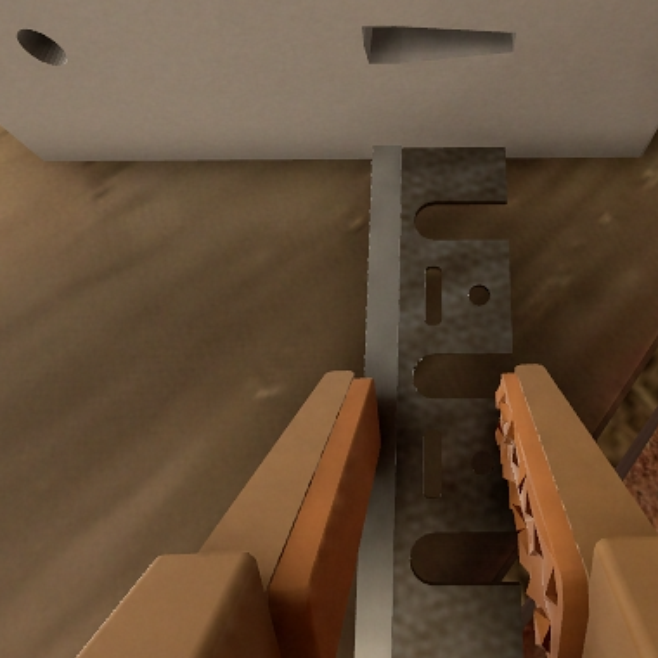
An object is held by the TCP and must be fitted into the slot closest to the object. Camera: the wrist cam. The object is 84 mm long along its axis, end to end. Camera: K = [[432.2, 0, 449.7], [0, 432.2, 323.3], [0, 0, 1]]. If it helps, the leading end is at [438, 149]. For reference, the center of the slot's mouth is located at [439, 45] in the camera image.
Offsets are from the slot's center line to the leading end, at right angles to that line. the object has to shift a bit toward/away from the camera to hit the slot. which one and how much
toward, 4.5 mm
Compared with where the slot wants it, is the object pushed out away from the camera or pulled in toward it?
Pushed out
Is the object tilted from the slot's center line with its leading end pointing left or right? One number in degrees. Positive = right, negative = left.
0
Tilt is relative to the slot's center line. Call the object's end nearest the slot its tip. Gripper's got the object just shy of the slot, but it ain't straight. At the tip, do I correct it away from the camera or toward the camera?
Away
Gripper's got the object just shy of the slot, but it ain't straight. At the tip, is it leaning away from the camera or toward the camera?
Toward
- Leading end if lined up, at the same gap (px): [438, 130]
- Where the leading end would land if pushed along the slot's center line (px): [439, 66]
